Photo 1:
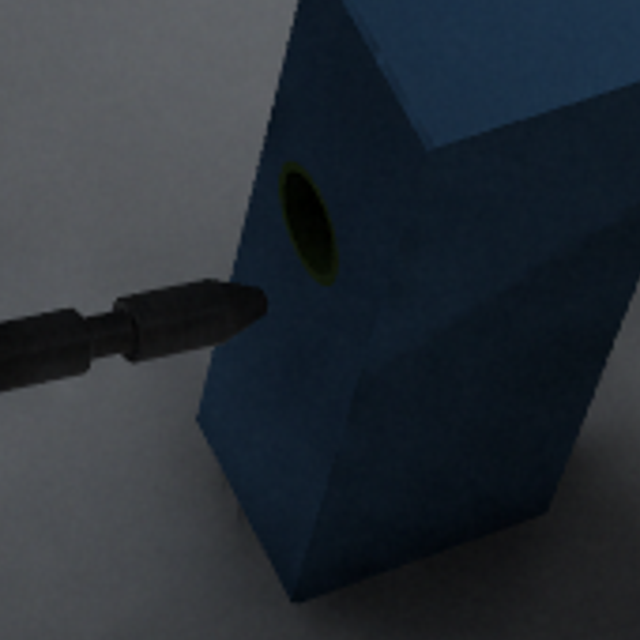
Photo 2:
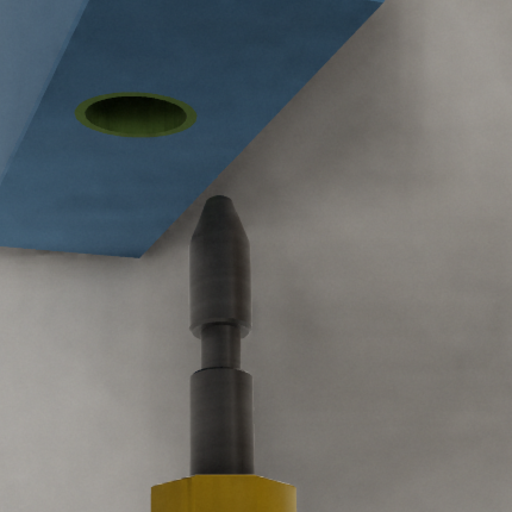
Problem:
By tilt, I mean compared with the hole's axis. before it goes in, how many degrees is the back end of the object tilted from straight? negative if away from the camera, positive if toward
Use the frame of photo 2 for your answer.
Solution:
+9°

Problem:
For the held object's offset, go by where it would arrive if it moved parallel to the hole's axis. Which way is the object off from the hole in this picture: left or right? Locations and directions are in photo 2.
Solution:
right

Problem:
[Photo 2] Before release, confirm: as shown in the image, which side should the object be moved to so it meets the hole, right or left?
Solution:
Left

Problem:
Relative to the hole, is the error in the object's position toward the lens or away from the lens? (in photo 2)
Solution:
Toward the lens

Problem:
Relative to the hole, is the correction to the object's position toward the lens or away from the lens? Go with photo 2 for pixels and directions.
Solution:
Away from the lens

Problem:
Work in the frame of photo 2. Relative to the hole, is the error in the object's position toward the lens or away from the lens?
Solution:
Toward the lens
